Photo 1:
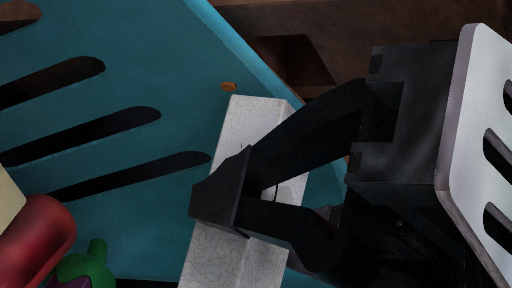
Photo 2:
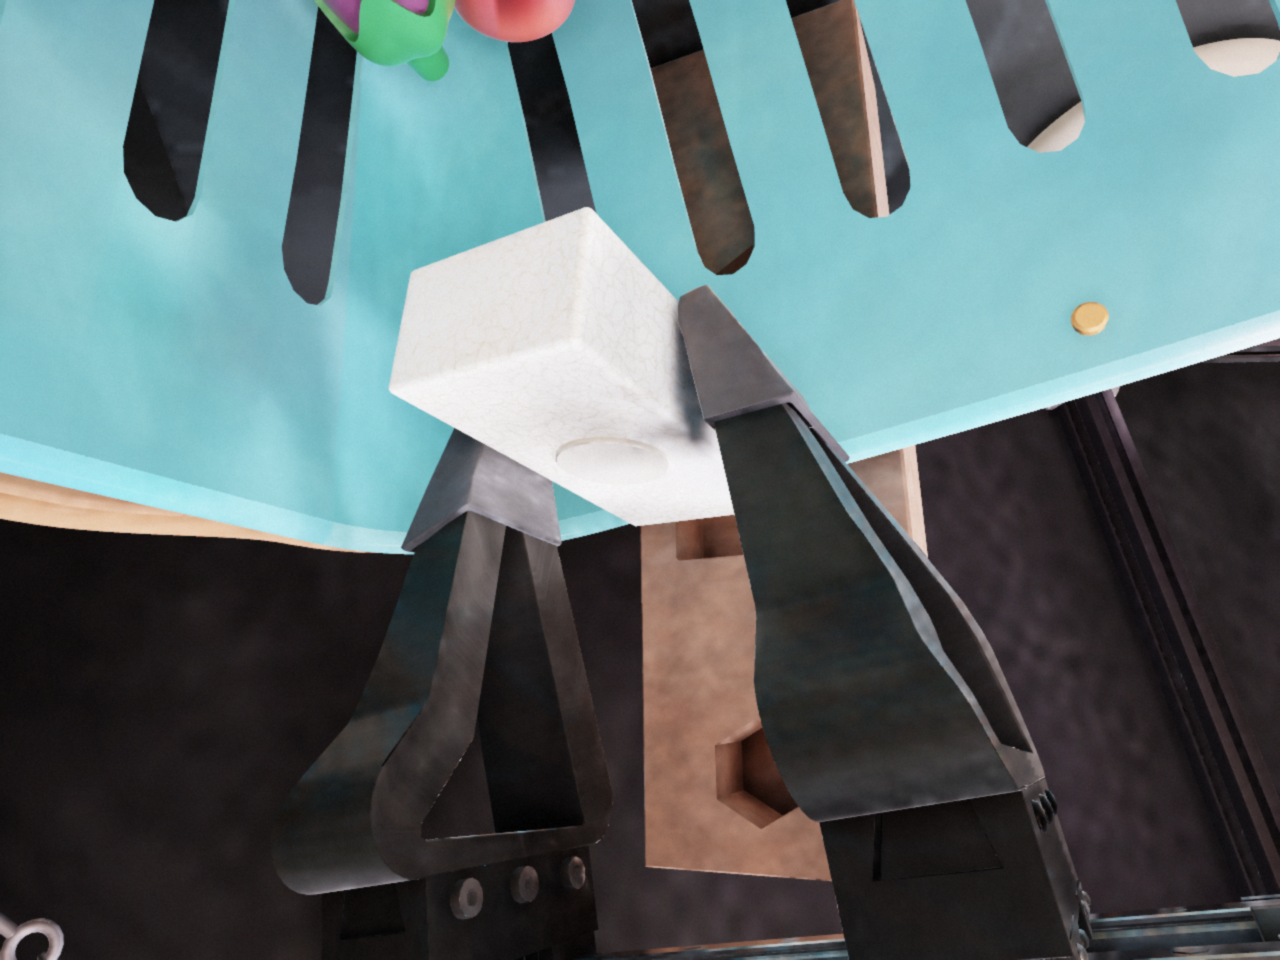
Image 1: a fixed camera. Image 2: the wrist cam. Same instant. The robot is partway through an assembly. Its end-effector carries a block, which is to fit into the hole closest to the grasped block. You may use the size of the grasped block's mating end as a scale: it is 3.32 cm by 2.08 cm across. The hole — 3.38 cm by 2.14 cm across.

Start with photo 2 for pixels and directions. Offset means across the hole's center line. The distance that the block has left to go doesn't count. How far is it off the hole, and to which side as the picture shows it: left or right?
2 mm to the left

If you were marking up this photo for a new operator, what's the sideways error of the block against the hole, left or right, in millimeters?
Left, 2 mm

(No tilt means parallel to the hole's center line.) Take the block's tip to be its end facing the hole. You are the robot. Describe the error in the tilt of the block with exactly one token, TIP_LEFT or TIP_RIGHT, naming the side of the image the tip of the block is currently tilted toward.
TIP_RIGHT

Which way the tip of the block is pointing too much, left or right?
It points too much to the right.

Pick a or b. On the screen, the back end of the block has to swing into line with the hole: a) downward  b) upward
a

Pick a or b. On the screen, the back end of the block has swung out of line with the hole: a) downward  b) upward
b

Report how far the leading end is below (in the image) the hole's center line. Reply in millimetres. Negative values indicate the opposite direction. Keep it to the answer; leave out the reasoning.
-3

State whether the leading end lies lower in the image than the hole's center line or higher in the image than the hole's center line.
Higher

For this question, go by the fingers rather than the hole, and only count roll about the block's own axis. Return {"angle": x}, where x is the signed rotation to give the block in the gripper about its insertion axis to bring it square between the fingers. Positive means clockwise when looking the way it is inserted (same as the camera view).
{"angle": -12}

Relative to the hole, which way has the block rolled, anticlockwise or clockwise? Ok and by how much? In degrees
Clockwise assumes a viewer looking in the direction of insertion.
2 deg clockwise

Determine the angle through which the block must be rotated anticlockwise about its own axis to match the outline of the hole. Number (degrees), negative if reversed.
2
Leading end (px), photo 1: x=276, y=114
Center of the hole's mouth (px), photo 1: x=294, y=61
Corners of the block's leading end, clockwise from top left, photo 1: x=230, y=93, x=286, y=98, x=319, y=135, x=266, y=129
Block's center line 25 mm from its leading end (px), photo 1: x=258, y=182
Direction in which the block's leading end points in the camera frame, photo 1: [0.25, -0.93, 0.28]
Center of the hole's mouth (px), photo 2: x=744, y=507
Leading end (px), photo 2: x=706, y=471
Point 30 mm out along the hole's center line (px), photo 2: x=698, y=475
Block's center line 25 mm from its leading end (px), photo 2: x=644, y=424
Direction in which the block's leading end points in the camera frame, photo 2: [0.51, 0.33, 0.79]
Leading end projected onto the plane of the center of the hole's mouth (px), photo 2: x=737, y=493
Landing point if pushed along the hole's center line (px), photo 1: x=286, y=64
